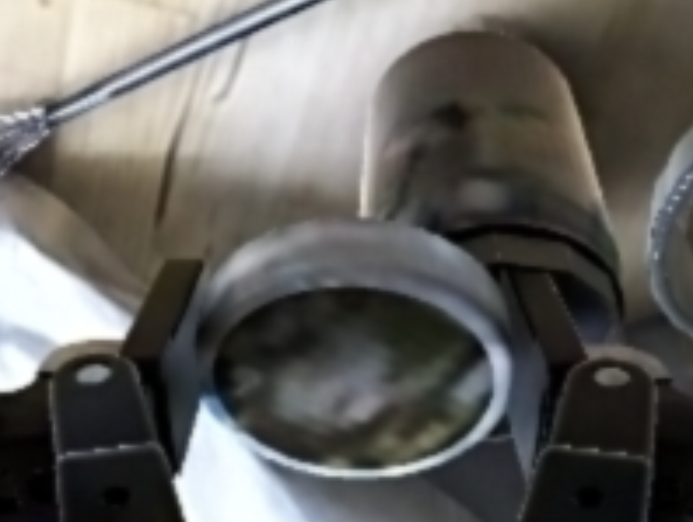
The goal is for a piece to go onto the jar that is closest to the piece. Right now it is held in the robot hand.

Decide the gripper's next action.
Shift the piece 25 mm to the right and 11 mm further from the camera. Then guide it straight on.
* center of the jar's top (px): (497, 361)
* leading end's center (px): (354, 337)
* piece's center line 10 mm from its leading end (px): (352, 380)
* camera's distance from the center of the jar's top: 16.1 cm
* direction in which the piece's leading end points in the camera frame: [0.02, -0.47, 0.88]
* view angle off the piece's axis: 46°
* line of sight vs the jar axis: 47°

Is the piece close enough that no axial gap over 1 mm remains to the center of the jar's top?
no
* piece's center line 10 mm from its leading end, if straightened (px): (351, 380)
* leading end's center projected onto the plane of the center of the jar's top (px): (355, 324)
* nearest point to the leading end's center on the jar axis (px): (499, 375)
